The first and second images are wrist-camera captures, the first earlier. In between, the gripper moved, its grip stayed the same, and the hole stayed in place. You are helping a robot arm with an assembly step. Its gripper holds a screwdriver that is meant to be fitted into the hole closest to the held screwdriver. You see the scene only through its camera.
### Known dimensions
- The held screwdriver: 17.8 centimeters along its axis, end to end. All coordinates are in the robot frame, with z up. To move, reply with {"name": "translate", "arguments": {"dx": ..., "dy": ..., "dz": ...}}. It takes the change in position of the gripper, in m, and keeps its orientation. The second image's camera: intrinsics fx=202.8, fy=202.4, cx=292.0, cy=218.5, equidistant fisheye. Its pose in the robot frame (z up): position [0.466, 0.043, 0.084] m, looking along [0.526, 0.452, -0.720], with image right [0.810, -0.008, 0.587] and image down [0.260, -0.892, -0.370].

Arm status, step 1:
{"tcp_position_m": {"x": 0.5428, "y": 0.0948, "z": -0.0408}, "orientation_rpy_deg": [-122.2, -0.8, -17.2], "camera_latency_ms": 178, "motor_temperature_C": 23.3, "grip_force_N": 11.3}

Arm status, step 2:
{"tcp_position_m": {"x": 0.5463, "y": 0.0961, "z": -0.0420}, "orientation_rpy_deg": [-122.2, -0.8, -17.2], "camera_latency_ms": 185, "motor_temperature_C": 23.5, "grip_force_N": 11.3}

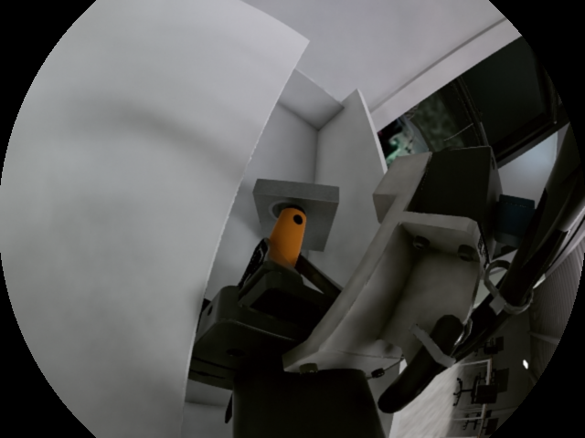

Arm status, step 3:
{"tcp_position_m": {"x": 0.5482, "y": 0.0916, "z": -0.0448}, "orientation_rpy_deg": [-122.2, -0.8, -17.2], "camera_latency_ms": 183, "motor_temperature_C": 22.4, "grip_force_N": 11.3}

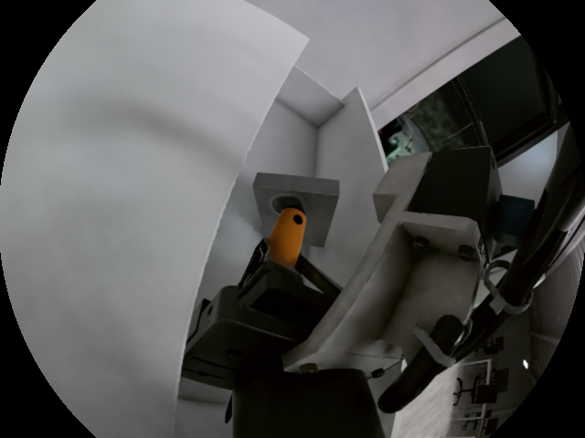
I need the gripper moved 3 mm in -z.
{"name": "translate", "arguments": {"dx": 0.0000, "dy": 0.0000, "dz": -0.0030}}
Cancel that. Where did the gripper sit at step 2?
{"x": 0.5463, "y": 0.0961, "z": -0.0420}
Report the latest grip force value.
11.3 N
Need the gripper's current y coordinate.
0.0916 m
